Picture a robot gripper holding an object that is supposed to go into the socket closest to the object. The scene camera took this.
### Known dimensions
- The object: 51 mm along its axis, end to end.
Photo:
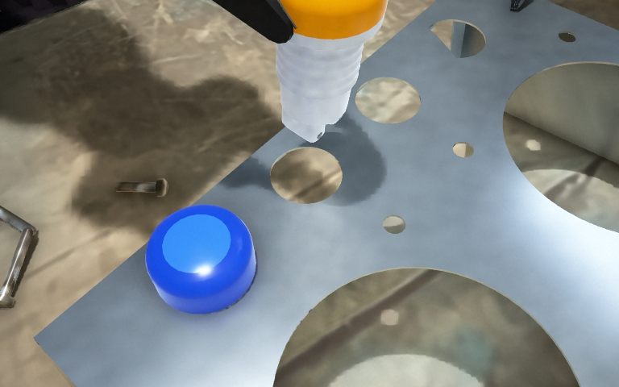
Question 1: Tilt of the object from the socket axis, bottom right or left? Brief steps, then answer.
Bottom at [312, 122]
30 mm back along its center line: [320, 36]
If it were straight, that would be at [310, 32]
The difference has a component of 10.1 px right
At about 4.32 px/mm, that's 10.1 / 4.32 = 2.3 mm
Its back end leans asin(2.3 / 30) = 4° that way, so its bottom points left
=> left
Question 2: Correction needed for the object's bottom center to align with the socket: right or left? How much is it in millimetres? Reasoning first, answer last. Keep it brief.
Bottom at [312, 122], socket at [306, 174]
Gap along the axis ≈ 18.3 mm
Pushed straight in, it lands at [312, 164]
Its miss has a component of 7.1 px right
Scale that way ≈ 3.34 px/mm
Offset = 7.1 / 3.34 = 2.1 mm
=> 2.1 mm left
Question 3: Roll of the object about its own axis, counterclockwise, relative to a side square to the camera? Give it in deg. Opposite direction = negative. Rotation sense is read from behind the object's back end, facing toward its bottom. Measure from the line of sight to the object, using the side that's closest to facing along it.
-34
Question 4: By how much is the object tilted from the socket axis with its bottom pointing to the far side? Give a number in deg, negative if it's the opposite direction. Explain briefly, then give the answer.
Bottom at [312, 122]
30 mm back along its center line: [320, 36]
If it were straight, that would be at [310, 32]
The difference has a component of 3.2 px to the near side
At about 2.77 px/mm, that's 3.2 / 2.77 = 1.2 mm
Its back end leans asin(1.2 / 30) = 2° that way, so its bottom points to the far side
=> +2
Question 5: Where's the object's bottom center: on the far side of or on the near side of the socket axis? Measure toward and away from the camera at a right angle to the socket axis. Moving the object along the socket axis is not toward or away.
far side
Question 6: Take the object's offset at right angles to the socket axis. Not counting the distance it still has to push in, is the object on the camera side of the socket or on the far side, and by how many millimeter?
On the far side, 3.8 mm.
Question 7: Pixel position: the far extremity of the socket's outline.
[305, 146]
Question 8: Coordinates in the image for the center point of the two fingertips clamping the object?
[333, 0]
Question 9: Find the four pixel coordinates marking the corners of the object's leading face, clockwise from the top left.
[280, 126], [311, 98], [343, 118], [312, 147]
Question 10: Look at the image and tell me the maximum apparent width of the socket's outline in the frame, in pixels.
73
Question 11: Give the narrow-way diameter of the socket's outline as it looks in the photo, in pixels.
57
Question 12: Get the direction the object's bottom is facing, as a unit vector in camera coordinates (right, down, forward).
[-0.06, 0.56, 0.83]
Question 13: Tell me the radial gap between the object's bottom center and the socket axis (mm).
4.3
